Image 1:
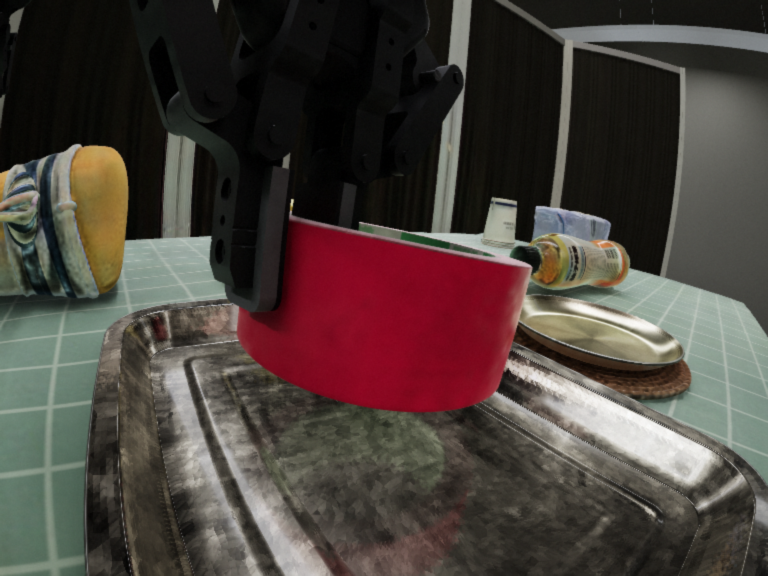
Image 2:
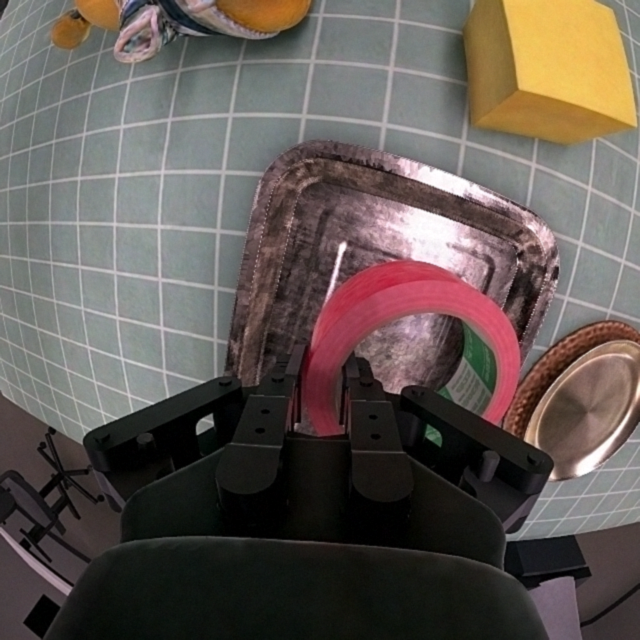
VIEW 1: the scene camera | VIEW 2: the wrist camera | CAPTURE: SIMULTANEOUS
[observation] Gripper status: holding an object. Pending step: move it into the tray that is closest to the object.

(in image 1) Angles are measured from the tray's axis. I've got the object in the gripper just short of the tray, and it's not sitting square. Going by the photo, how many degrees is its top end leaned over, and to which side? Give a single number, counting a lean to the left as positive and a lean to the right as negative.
-5°

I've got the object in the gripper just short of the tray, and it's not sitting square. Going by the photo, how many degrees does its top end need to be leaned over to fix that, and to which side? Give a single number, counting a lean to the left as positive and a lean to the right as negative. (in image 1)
5°

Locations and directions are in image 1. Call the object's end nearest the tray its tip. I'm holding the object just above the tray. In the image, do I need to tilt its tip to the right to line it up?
Yes

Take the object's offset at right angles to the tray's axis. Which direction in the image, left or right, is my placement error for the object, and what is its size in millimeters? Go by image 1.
Left, 8.2 mm

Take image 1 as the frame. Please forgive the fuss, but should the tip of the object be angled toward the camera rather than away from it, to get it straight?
No

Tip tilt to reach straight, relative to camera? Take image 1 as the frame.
4° away from the camera.

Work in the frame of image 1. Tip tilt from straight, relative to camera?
4° toward the camera.

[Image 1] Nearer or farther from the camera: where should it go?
nearer
